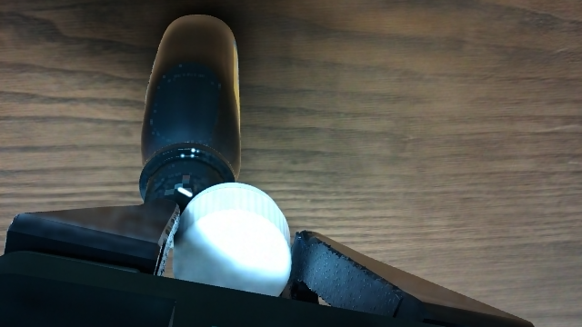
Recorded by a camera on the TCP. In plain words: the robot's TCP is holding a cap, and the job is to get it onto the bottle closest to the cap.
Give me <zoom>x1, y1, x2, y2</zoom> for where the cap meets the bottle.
<zoom>100, 27, 400, 327</zoom>
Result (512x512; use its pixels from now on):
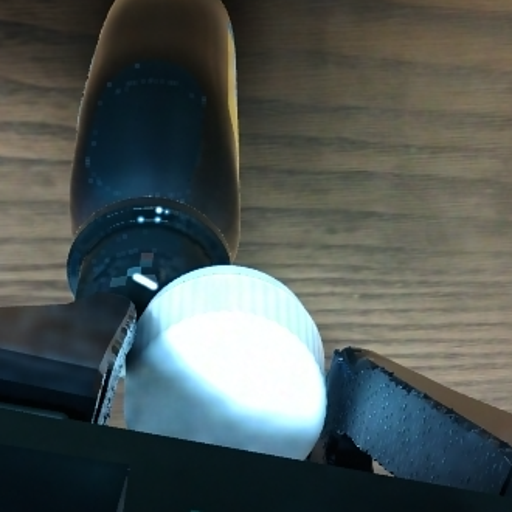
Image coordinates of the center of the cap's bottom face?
(225,348)
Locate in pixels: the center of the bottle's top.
(144,326)
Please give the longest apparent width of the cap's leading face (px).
180
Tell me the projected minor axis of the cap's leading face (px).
163
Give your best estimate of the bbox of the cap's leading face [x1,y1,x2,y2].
[135, 264, 314, 428]
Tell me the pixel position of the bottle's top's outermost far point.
(142,382)
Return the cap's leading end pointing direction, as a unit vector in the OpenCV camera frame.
[-0.09, -0.32, 0.94]
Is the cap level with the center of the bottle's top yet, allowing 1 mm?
No
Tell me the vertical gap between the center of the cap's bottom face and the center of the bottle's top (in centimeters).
0.79
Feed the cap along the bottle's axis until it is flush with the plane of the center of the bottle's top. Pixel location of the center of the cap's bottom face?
(225,318)
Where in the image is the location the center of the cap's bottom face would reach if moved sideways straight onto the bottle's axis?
(140,356)
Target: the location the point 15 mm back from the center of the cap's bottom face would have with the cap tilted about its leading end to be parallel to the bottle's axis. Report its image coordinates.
(225,411)
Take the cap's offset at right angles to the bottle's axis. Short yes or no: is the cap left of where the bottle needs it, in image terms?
No
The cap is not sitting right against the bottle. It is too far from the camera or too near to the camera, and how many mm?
Too near to the camera, by 2.5 mm.
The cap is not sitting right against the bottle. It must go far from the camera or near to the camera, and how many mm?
Far from the camera, by 2.5 mm.
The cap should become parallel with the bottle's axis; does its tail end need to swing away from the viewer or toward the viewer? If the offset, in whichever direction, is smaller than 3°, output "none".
Away
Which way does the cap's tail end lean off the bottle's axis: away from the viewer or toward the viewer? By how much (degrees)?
14° toward
